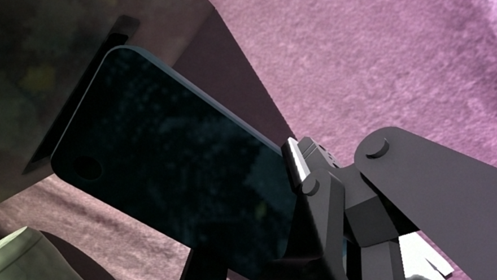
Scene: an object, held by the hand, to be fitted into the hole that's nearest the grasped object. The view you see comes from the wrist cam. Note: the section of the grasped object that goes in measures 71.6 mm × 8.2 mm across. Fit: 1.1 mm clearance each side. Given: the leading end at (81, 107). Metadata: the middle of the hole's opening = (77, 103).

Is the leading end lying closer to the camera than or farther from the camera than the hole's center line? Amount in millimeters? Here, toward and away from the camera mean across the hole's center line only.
2.1 mm closer
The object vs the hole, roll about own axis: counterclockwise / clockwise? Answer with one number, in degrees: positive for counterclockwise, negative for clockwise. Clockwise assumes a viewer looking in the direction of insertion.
-2
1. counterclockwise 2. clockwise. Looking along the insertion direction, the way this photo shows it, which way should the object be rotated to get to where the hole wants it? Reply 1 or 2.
1
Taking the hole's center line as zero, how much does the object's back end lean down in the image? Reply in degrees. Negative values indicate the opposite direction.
-6
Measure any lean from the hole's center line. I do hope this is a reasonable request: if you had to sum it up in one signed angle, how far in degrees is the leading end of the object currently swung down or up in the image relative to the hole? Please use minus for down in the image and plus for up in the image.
-6°
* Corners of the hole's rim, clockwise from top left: (111, 32), (130, 35), (52, 154), (29, 164)
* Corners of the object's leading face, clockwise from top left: (107, 44), (121, 45), (61, 154), (45, 163)
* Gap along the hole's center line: 3.2 mm
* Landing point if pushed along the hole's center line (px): (75, 101)
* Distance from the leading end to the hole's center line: 2.1 mm
